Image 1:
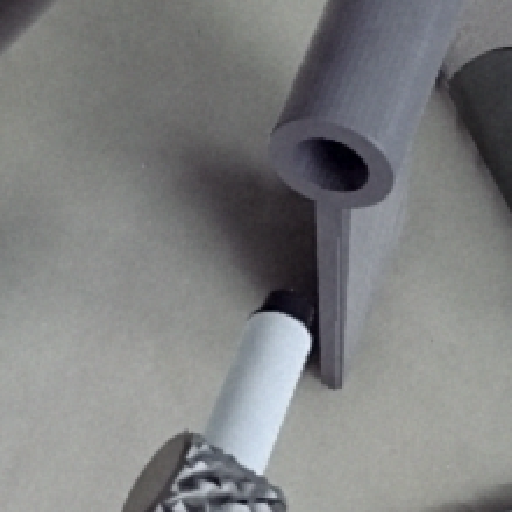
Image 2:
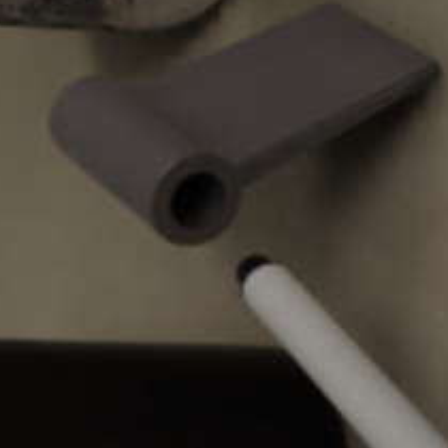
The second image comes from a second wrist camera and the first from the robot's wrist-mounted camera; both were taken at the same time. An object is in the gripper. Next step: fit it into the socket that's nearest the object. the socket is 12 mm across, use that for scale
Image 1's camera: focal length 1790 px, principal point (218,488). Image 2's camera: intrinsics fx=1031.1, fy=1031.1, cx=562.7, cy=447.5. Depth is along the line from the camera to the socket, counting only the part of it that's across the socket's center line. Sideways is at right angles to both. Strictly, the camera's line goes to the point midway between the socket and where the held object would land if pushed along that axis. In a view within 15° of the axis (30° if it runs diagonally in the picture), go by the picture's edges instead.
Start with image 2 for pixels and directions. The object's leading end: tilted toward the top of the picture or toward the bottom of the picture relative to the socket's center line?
up
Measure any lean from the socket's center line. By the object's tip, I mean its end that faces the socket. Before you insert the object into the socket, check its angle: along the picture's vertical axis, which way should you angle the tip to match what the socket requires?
Down
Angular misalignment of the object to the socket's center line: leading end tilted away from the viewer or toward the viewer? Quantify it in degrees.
6° away
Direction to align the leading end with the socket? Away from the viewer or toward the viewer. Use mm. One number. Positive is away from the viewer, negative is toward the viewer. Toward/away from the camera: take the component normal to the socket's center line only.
6.0
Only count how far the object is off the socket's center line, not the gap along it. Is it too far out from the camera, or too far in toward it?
Too far in toward the camera, 6.0 mm.
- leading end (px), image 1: (289,306)
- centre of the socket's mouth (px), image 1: (330,165)
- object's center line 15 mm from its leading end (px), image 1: (258,386)
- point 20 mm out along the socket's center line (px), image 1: (287,271)
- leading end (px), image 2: (253,271)
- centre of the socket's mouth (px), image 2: (198,201)
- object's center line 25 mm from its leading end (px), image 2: (319,345)
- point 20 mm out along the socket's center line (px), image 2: (256,246)
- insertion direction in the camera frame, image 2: [-0.71, -0.54, 0.45]
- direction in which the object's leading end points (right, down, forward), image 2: [-0.60, -0.59, 0.54]
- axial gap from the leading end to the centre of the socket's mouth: 29.6 mm
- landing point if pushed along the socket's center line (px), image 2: (165,200)
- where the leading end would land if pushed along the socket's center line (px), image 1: (353,144)
